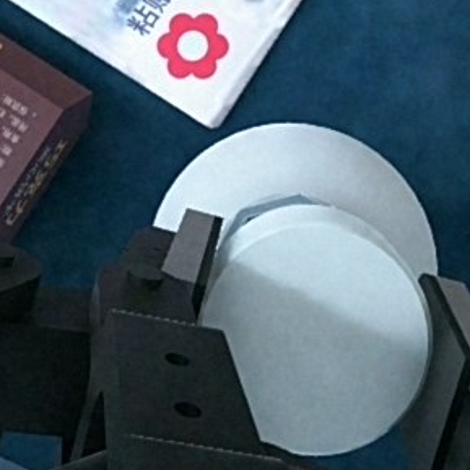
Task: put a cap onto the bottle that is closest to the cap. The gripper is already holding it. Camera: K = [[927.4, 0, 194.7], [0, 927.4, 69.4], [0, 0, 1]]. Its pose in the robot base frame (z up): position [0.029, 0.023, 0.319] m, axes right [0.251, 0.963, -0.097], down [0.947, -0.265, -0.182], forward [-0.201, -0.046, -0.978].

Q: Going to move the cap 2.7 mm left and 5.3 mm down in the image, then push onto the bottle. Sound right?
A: Not yet. That move goes the wrong way. Tilt the cap's rear end 9° up in the image, pivoting on its leading end. Move the cap 2.7 mm left and 5.3 mm up in the image. Then push it straight on.
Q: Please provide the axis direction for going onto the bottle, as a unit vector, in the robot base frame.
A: [0.00, 0.00, -1.00]
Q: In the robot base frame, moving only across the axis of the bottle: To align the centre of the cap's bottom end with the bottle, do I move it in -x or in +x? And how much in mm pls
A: -x, 5.8 mm
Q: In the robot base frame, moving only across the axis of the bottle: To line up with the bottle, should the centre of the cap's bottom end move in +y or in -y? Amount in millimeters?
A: -y, 1.3 mm
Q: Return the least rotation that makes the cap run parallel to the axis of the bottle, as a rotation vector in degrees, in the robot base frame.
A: [-1, -9, 0]
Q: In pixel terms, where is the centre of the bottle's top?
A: (290, 276)
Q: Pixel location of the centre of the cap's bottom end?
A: (307, 311)
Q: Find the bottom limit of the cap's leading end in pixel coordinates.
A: (309, 418)
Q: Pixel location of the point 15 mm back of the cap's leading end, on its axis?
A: (312, 333)
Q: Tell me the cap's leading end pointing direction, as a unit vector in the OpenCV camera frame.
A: [0.07, 0.03, 1.00]
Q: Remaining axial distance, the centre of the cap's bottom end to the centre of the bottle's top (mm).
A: Can't tell exactly when looking along the axis: roughly 9 to 28 mm. A look from the side would settle it.
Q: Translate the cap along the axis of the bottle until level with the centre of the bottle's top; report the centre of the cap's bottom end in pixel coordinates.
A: (306, 305)
